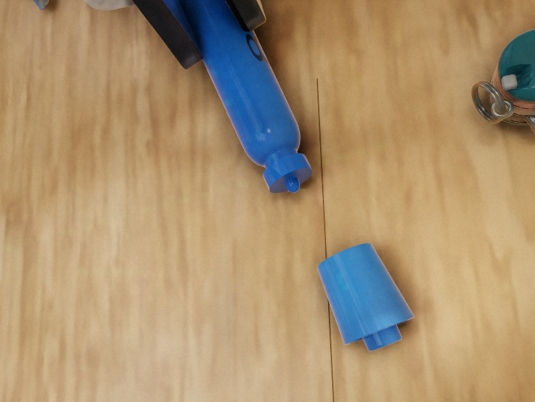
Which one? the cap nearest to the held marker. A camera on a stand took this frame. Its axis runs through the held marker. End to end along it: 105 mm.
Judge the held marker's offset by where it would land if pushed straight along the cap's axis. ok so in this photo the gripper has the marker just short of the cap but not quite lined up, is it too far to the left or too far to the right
too far to the left
